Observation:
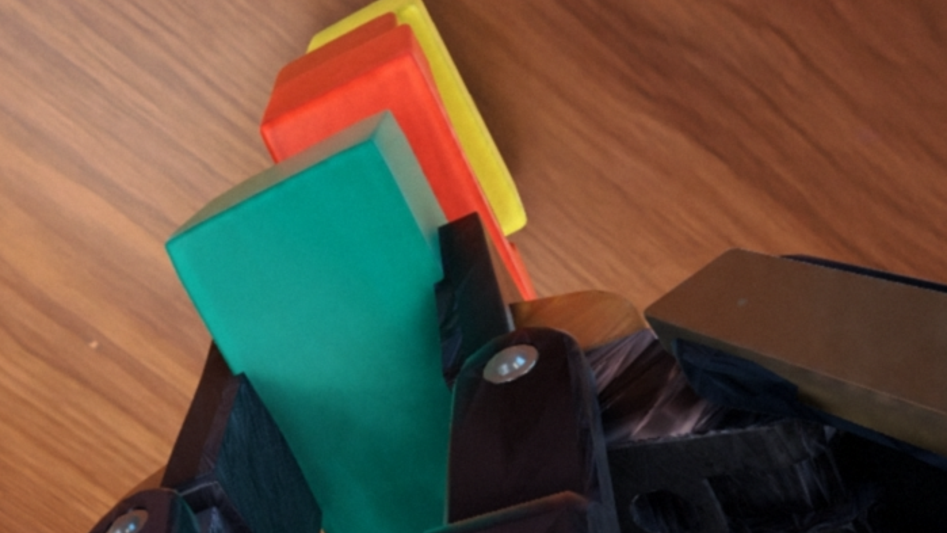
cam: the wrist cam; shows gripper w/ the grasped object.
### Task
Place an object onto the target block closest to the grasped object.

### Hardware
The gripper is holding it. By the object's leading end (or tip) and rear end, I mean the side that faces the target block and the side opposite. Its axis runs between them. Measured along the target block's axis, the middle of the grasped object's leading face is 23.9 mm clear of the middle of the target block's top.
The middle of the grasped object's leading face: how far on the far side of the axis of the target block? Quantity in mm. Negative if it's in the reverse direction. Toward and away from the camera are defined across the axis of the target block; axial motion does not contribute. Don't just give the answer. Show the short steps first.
Leading end at (394, 325), target block at (408, 242)
Gap along the axis ≈ 23.9 mm
Pushed straight on, it lands at (393, 259)
Its miss has a component of 16.1 px to the far side
Scale that way ≈ 5.3 px/mm
Offset = 16.1 / 5.3 = 3.0 mm
Answer: 3.0
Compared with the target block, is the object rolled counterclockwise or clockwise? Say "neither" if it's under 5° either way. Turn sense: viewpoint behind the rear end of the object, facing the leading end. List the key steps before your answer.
Across its leading end, its midline runs from (311, 363) to (482, 285)
Matched to the target block, that would run from (309, 360) to (483, 288)
So it's rolled about 2° counterclockwise
Answer: neither
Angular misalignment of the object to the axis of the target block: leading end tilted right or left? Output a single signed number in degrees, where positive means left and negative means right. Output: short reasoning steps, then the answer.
Leading end at (394, 325)
20 mm back along its center line: (386, 379)
If it were straight, that would be at (396, 399)
The difference has a component of 9.1 px left
At about 7.73 px/mm, that's 9.1 / 7.73 = 1.2 mm
Its rear end leans asin(1.2 / 20) = 3° that way, so its leading end points right
Answer: -3
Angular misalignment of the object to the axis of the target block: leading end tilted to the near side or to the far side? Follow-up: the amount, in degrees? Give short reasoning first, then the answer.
Leading end at (394, 325)
20 mm back along its center line: (386, 379)
If it were straight, that would be at (396, 399)
The difference has a component of 18.7 px to the near side
At about 6.64 px/mm, that's 18.7 / 6.64 = 2.8 mm
Its rear end leans asin(2.8 / 20) = 8° that way, so its leading end points to the far side
Answer: 8° to the far side
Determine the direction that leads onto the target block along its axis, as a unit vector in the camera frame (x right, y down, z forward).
[0.07, -0.37, 0.92]
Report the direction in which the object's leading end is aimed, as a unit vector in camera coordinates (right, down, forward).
[0.14, -0.24, 0.96]
